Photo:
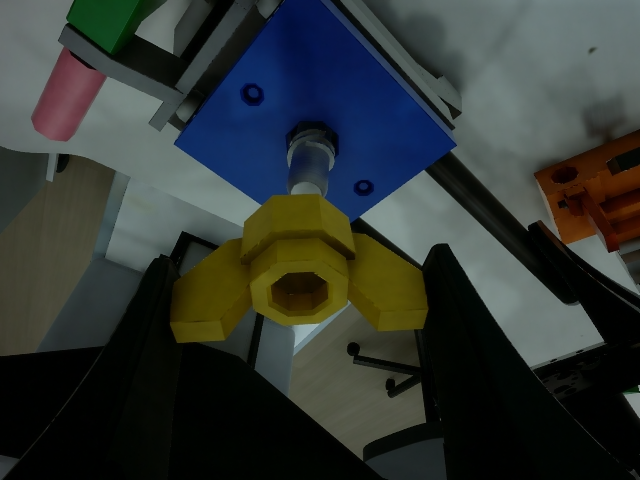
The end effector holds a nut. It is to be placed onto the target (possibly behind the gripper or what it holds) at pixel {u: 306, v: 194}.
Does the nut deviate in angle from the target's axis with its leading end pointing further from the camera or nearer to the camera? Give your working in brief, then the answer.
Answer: Leading end at (297, 234)
30 mm back along its center line: (300, 303)
If it were straight, that would be at (287, 306)
The difference has a component of 4.2 px nearer to the camera
At about 2.12 px/mm, that's 4.2 / 2.12 = 2.0 mm
Its back end leans asin(2.0 / 30) = 4° that way, so its leading end points further from the camera
Final answer: further
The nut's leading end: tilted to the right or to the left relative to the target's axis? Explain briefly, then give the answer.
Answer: Leading end at (297, 234)
30 mm back along its center line: (300, 303)
If it were straight, that would be at (287, 306)
The difference has a component of 12.8 px to the right
At about 3.52 px/mm, that's 12.8 / 3.52 = 3.6 mm
Its back end leans asin(3.6 / 30) = 7° that way, so its leading end points to the left
Final answer: left
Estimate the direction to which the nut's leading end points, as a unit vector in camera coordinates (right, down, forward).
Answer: [-0.07, -0.66, 0.75]
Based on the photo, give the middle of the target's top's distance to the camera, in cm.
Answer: 15.7 cm
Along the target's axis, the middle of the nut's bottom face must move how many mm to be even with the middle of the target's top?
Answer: 23.2 mm
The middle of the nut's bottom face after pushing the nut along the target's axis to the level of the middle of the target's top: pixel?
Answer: (303, 192)
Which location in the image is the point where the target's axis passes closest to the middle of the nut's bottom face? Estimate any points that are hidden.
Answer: (300, 236)
